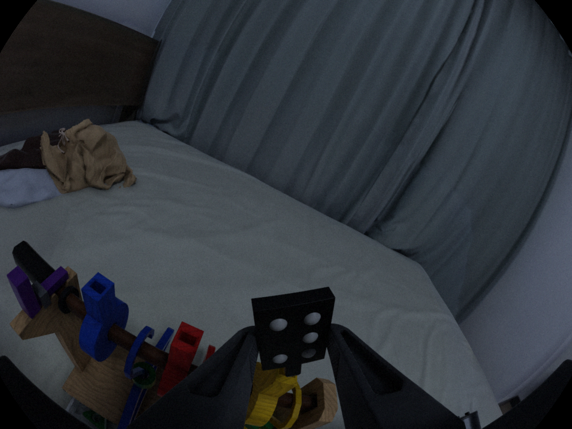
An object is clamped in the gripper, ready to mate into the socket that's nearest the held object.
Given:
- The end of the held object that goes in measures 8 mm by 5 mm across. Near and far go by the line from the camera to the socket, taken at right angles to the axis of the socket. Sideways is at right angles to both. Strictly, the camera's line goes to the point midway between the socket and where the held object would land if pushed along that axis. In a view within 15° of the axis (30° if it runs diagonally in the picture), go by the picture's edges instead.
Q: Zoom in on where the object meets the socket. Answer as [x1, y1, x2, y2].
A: [240, 310, 350, 420]
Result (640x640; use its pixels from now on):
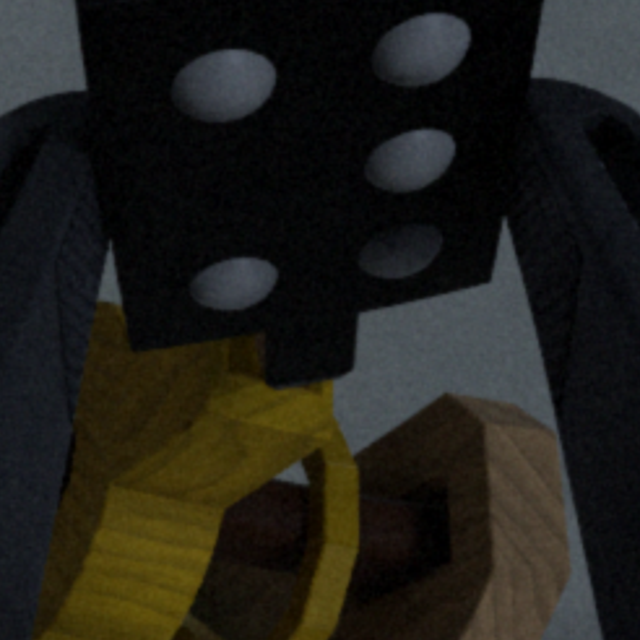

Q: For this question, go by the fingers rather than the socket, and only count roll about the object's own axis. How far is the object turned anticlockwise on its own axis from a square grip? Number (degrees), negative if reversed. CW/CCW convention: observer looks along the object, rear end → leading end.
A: 13

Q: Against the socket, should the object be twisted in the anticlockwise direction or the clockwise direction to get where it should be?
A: clockwise

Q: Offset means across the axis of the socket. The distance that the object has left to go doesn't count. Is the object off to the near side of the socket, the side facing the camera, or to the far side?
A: near

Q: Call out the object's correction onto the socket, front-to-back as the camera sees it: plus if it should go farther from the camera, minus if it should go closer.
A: +10 mm

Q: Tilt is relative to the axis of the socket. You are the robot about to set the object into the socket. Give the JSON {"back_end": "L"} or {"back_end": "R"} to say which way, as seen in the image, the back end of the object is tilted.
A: {"back_end": "L"}

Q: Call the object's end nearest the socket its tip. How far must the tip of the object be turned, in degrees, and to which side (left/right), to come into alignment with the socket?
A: 21 degrees, left

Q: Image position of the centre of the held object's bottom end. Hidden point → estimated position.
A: (304, 371)

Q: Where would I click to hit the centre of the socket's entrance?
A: (274, 352)

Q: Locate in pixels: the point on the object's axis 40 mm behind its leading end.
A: (309, 107)

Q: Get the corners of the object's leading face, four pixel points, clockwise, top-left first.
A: (261, 361), (336, 347), (347, 381), (270, 397)

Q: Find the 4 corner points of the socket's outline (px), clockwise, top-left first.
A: (231, 313), (318, 334), (317, 390), (227, 370)

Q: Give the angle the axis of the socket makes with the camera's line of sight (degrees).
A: 37°

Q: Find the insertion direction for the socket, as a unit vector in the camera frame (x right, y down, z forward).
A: [-0.45, 0.82, 0.36]

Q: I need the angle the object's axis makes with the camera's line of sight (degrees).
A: 28°

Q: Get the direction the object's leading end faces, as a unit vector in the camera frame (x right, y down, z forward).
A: [0.01, 0.93, 0.36]

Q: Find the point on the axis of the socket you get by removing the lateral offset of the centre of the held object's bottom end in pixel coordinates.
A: (340, 296)

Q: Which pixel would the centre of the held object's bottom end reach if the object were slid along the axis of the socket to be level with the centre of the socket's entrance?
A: (236, 423)
